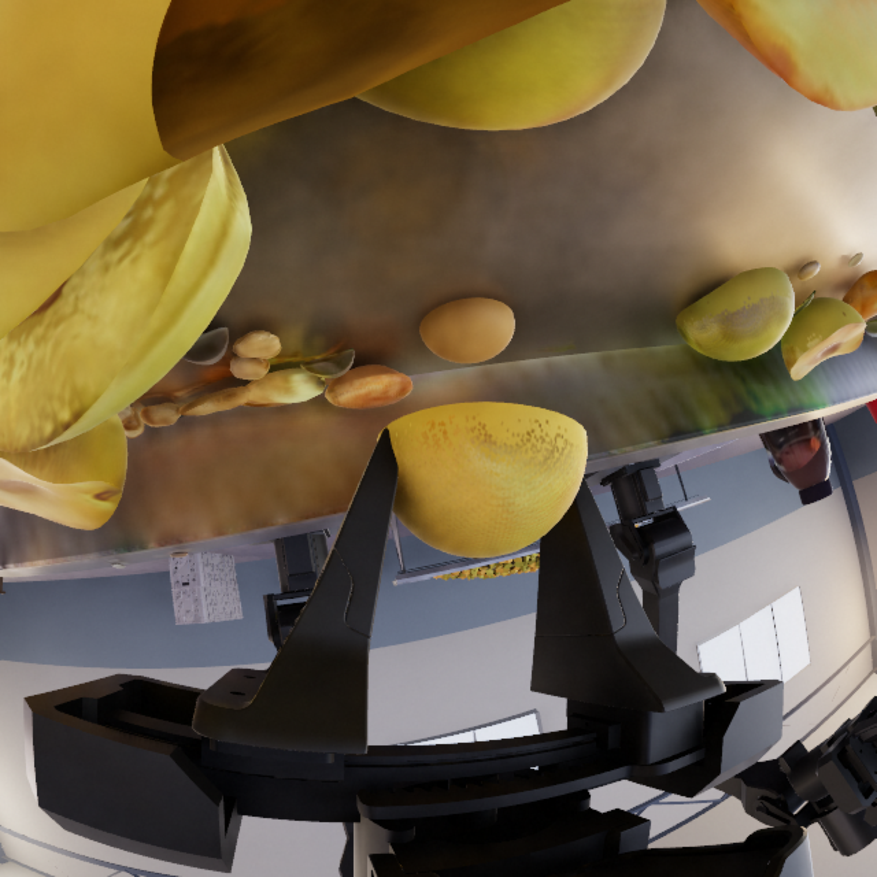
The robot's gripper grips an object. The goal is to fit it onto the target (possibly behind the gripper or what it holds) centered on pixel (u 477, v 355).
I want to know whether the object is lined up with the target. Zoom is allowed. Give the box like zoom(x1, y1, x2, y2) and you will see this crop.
zoom(340, 220, 690, 570)
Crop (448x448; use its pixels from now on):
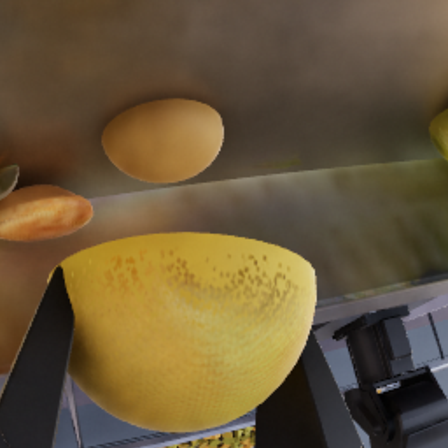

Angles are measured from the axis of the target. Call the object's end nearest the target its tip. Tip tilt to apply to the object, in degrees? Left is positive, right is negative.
+15°

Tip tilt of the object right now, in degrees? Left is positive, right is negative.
-15°

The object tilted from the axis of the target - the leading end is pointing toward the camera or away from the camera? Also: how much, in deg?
Away, 6°

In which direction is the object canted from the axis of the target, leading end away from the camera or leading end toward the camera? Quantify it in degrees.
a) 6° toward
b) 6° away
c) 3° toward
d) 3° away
b

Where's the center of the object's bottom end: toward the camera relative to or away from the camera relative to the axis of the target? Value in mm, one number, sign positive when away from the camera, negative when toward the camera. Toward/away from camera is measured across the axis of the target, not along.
-6.4

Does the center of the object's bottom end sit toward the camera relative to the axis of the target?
Yes

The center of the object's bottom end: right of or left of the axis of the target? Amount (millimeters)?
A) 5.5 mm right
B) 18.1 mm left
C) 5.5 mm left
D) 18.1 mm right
C

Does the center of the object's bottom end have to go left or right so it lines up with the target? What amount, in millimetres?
Right, 5.5 mm
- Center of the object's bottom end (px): (182, 292)
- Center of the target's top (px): (175, 173)
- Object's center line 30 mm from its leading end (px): (177, 431)
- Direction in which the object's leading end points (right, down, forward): [0.06, -0.93, 0.36]
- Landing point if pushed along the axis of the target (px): (150, 167)
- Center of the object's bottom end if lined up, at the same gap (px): (208, 293)
